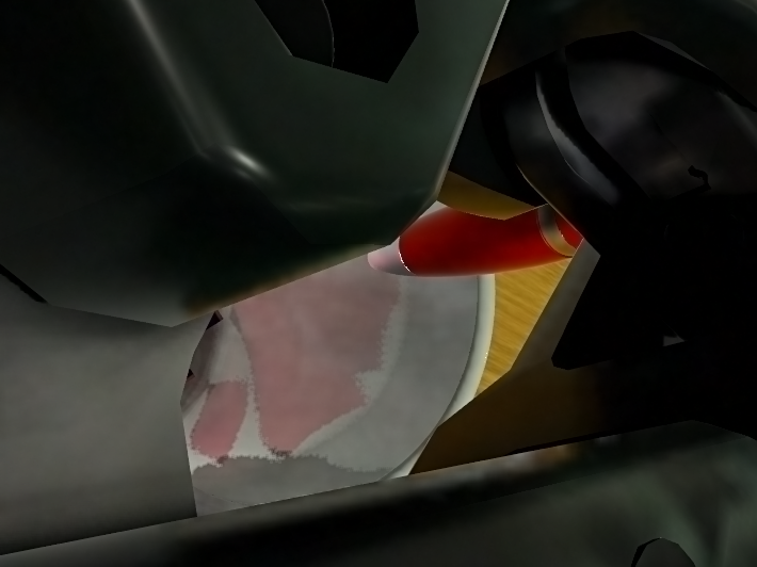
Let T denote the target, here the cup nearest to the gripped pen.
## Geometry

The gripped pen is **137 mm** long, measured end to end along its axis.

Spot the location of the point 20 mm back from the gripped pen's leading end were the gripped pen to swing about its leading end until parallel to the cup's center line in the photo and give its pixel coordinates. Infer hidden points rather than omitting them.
[440, 242]
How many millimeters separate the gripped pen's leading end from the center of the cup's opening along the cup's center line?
3.8 mm
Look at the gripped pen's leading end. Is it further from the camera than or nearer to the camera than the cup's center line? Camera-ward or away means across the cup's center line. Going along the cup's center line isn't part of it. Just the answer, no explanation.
Further
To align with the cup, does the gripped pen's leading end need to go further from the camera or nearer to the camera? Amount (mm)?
Nearer, 12.0 mm
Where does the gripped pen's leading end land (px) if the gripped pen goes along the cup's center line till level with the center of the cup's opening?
[365, 260]
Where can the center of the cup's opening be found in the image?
[310, 272]
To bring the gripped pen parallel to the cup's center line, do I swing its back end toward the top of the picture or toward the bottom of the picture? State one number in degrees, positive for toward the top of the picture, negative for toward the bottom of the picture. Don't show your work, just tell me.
1
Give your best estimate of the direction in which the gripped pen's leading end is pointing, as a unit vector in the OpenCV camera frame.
[-0.68, 0.19, 0.71]
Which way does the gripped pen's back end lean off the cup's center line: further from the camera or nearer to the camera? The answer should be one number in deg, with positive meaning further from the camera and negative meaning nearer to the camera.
0
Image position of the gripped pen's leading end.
[376, 258]
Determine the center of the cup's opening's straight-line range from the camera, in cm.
18.9 cm
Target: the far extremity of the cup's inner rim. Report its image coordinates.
[479, 230]
